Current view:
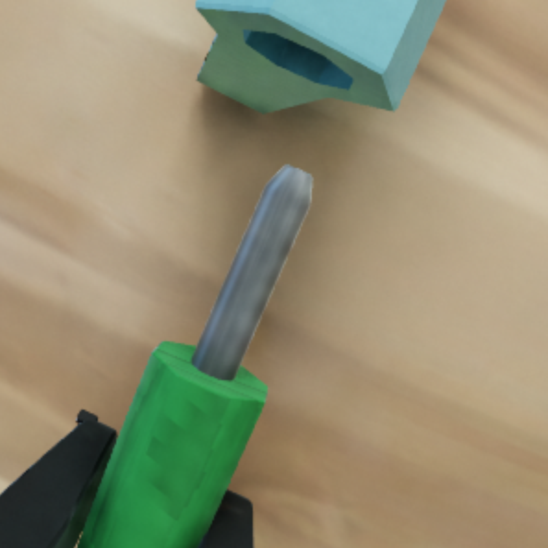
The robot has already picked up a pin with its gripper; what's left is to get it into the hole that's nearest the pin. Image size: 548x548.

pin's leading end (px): (299, 169)
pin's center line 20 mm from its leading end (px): (224, 342)
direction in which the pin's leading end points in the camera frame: [0.41, -0.91, -0.06]
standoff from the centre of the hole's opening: 12.4 mm
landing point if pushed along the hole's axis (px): (348, 64)

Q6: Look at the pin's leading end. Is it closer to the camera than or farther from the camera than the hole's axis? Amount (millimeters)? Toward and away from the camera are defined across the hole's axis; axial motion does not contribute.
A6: 8.0 mm closer

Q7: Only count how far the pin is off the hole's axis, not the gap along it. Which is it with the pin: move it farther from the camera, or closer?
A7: Move it farther from the camera, 8.0 mm.

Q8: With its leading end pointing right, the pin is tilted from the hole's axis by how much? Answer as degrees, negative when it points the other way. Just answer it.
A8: -1

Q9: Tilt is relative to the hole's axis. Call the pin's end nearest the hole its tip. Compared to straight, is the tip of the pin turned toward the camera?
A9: Yes

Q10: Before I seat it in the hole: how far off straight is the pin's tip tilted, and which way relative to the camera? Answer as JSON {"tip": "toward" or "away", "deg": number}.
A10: {"tip": "toward", "deg": 7}
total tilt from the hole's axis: 7°
